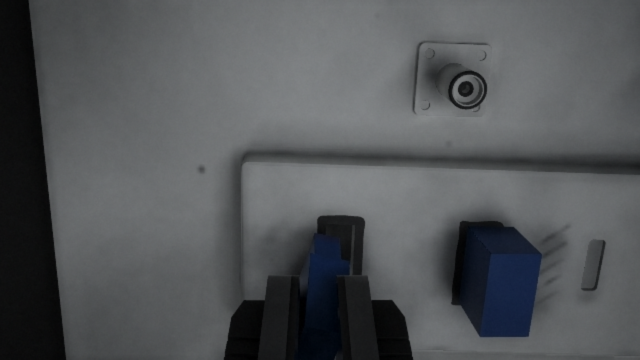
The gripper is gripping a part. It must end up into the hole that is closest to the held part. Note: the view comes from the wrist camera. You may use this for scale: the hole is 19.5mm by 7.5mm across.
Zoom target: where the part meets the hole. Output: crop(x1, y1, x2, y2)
crop(220, 150, 430, 360)
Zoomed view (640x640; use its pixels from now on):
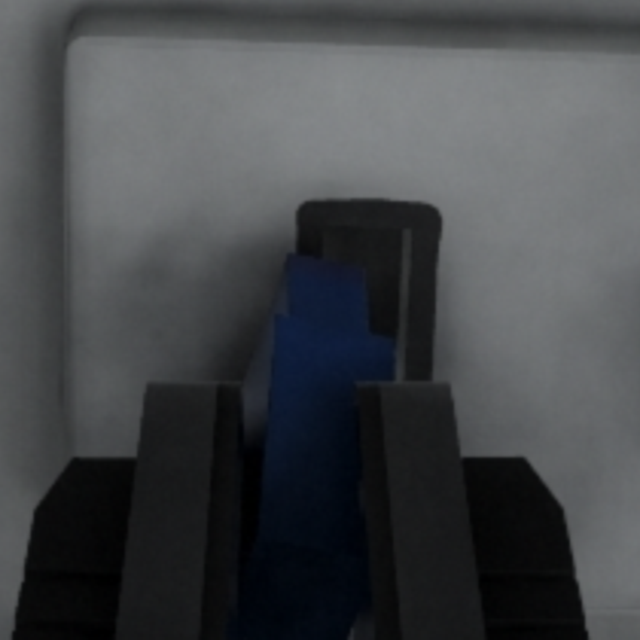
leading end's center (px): (295, 348)
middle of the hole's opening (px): (362, 336)
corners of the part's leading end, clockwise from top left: (288, 251), (365, 268), (302, 438), (229, 424)
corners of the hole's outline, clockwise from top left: (322, 224), (414, 227), (402, 442), (313, 440)
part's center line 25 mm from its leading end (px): (299, 579)
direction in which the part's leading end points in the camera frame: [-0.01, -0.52, 0.85]
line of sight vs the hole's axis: 25°
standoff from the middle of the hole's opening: 3 mm
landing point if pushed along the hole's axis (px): (295, 332)
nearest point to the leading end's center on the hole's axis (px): (364, 351)
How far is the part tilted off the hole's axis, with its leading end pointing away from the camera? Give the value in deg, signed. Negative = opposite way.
-14
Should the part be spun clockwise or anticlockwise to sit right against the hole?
anticlockwise
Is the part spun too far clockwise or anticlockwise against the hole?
clockwise
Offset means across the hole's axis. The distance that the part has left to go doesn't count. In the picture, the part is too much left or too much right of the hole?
Too much left
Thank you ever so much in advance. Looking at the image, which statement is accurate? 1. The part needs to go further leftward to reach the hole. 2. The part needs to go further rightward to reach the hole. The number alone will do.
2
